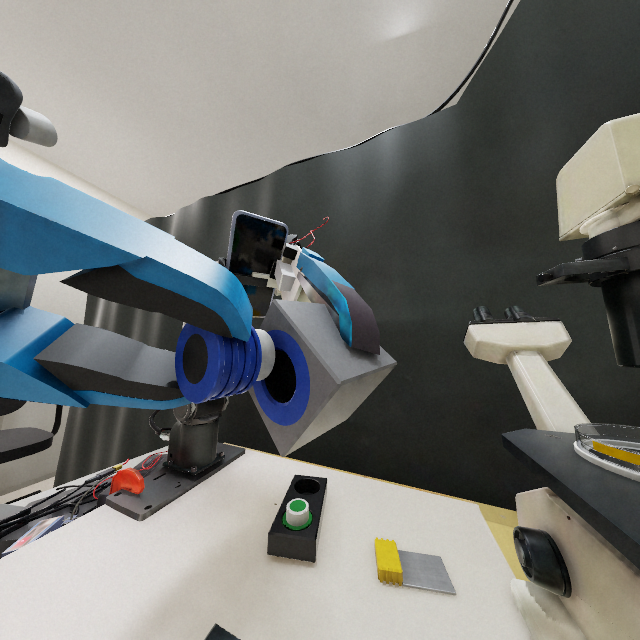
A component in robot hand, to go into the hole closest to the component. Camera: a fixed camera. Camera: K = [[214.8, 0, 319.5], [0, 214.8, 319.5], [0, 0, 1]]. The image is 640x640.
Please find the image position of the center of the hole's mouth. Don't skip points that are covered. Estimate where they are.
[276, 376]
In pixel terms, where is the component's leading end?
[258, 354]
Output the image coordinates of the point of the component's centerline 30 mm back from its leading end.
[212, 357]
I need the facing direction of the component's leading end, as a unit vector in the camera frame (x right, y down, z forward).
[0.56, 0.08, 0.83]
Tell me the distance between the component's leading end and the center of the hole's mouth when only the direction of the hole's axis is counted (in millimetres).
5.9 mm
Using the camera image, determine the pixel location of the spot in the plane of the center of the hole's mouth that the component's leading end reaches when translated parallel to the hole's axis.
[266, 353]
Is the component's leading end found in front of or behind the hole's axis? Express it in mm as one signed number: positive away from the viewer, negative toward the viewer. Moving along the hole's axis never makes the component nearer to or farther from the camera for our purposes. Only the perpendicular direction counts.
7.5
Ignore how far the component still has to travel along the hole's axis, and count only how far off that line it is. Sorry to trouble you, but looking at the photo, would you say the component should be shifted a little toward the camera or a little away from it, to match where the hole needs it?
toward
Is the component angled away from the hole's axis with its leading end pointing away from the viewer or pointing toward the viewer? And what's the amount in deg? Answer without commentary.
Away, 8.2°
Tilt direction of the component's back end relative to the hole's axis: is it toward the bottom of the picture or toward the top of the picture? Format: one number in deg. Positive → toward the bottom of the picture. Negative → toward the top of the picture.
-2.4
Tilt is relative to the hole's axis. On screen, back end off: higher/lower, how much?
Higher, 2.4°
